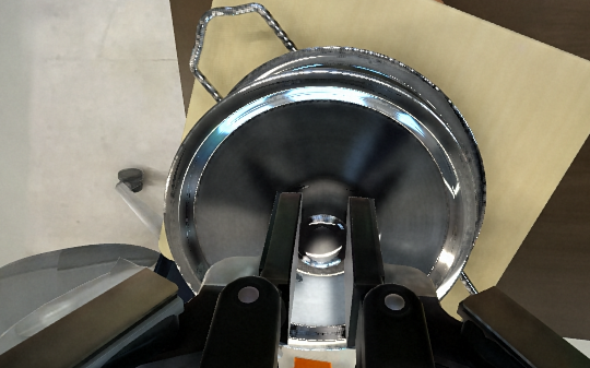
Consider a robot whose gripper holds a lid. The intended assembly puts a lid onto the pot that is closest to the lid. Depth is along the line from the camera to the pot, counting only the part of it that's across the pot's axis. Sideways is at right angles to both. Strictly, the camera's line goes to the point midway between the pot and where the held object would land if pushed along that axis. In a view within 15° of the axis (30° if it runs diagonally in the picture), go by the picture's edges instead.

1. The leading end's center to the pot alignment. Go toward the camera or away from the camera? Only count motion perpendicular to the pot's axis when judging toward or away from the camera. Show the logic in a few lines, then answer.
Leading end at [323, 223], pot at [335, 195]
Gap along the axis ≈ 12.2 mm
Pushed straight on, it lands at [331, 207]
Its miss has a component of 11.9 px away from the camera
Scale that way ≈ 2.58 px/mm
Offset = 11.9 / 2.58 = 4.6 mm
Answer: toward

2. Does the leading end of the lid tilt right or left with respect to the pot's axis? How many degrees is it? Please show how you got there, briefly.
Leading end at [323, 223]
10 mm back along its center line: [322, 239]
If it were straight, that would be at [314, 239]
The difference has a component of 6.9 px right
At about 3.37 px/mm, that's 6.9 / 3.37 = 2.0 mm
Its back end leans asin(2.0 / 10) = 12° that way, so its leading end points left
Answer: left, 12 degrees
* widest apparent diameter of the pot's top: 293 px
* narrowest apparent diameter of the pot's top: 261 px
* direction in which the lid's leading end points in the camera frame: [-0.03, -0.34, 0.94]
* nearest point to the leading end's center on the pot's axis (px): [326, 211]
